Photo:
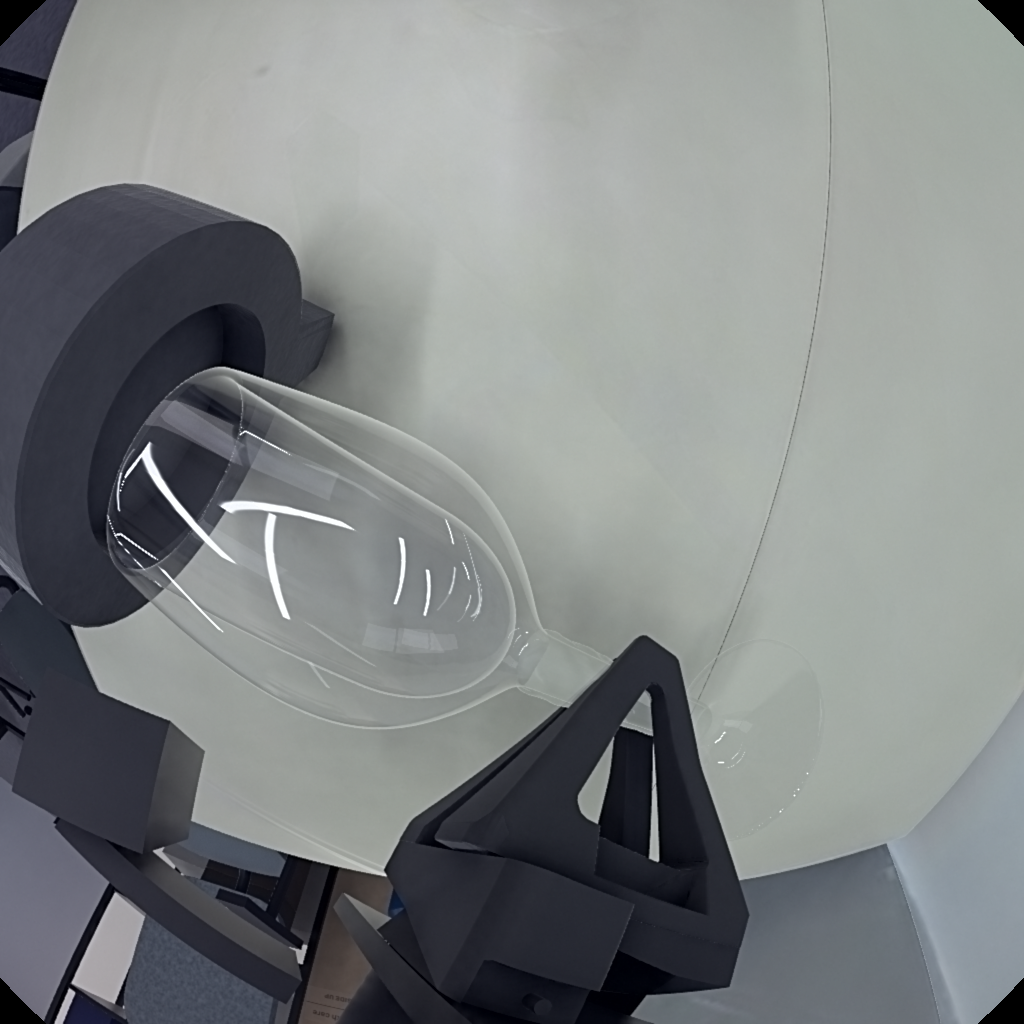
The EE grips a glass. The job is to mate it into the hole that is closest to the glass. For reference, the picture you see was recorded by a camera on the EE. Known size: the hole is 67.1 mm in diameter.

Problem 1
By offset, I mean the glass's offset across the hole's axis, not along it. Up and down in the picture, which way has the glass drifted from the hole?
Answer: Down
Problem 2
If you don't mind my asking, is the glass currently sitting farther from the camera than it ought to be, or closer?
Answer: farther
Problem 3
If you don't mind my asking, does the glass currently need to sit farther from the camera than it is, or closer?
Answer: closer
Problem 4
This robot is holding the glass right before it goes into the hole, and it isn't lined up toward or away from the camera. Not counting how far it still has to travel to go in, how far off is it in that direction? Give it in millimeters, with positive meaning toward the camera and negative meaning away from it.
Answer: -4.9 mm
